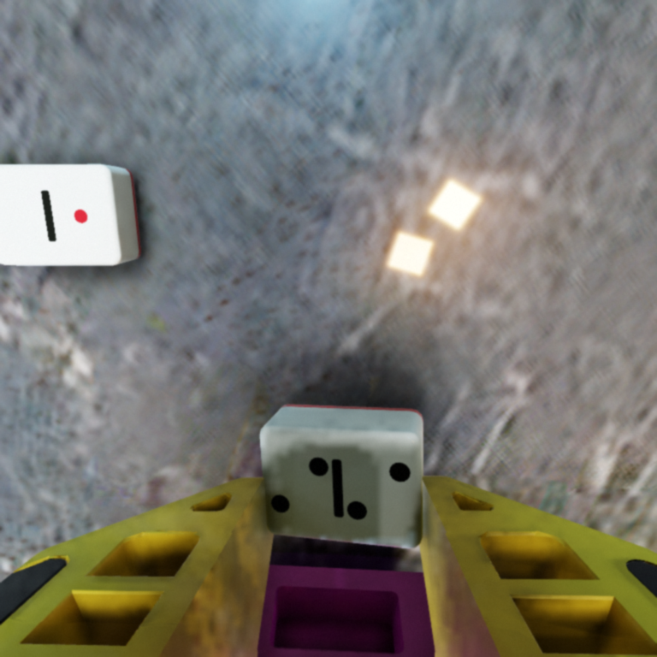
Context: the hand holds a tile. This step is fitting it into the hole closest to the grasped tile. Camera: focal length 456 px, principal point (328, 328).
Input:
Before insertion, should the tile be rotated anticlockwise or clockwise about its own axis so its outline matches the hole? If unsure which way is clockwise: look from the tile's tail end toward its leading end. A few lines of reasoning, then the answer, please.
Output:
Across its leading end, its midline runs from (277, 516) to (422, 530)
Matched to the hole, that would run from (273, 525) to (421, 521)
So it's rolled about 12° clockwise
So: Anticlockwise

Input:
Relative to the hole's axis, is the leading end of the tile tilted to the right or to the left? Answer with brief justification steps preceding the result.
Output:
Leading end at (346, 523)
20 mm back along its center line: (343, 425)
If it were straight, that would be at (354, 443)
The difference has a component of 13.2 px to the left
At about 5.55 px/mm, that's 13.2 / 5.55 = 2.4 mm
Its tail end leans asin(2.4 / 20) = 7° that way, so its leading end points to the right
So: Right

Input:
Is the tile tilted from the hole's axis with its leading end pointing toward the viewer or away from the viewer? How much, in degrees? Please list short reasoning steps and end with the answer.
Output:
Leading end at (346, 523)
20 mm back along its center line: (343, 425)
If it were straight, that would be at (354, 443)
The difference has a component of 21.5 px away from the viewer
At about 3.67 px/mm, that's 21.5 / 3.67 = 5.9 mm
Its tail end leans asin(5.9 / 20) = 17° that way, so its leading end points toward the viewer
So: Toward, 17 deg

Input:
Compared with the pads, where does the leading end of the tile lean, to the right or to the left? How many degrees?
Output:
0 deg

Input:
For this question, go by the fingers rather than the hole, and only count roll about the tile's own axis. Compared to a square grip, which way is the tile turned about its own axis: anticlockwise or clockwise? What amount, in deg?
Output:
Clockwise, 9 deg

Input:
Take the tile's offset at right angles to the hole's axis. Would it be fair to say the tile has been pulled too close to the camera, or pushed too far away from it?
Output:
pulled

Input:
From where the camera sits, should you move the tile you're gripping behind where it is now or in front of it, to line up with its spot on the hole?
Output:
Behind

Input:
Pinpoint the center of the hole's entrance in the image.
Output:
(337, 617)

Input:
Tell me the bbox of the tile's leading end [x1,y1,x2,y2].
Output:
[265, 498, 423, 553]

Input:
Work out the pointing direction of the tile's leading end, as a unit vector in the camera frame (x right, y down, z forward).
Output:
[0.04, 0.98, 0.17]

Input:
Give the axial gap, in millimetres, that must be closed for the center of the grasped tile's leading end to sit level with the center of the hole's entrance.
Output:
34.1 mm

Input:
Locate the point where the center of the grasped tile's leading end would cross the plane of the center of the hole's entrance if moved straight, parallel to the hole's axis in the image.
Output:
(337, 625)
